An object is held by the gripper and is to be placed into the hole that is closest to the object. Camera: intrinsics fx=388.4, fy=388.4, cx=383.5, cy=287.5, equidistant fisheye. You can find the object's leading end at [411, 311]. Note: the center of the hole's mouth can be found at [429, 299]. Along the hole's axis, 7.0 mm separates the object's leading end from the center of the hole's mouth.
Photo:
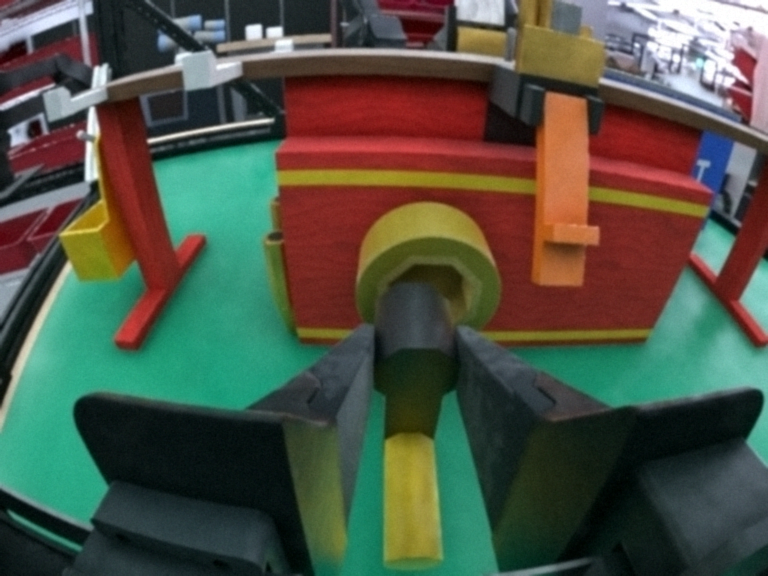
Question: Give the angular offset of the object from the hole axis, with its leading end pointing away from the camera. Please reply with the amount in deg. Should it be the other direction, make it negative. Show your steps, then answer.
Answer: If it were straight, the object would be seen about 41° from end-on
It's seen about 39° from end-on
Its back end leans 41 - 39 = 2° toward the camera, so its leading end points away from the camera
Final answer: 2
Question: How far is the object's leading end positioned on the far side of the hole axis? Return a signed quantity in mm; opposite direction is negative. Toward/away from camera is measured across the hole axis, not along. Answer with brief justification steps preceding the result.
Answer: Leading end at [411, 311], hole at [429, 299]
Gap along the axis ≈ 7.0 mm
Pushed straight in, it lands at [410, 297]
Its miss has a component of 4.3 px toward the camera
Scale that way ≈ 2.42 px/mm
Offset = 4.3 / 2.42 = 1.8 mm
Final answer: -1.8
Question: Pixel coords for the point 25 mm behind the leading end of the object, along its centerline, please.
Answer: [416, 373]
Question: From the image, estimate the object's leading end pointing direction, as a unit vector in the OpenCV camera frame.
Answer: [0.00, -0.58, 0.81]
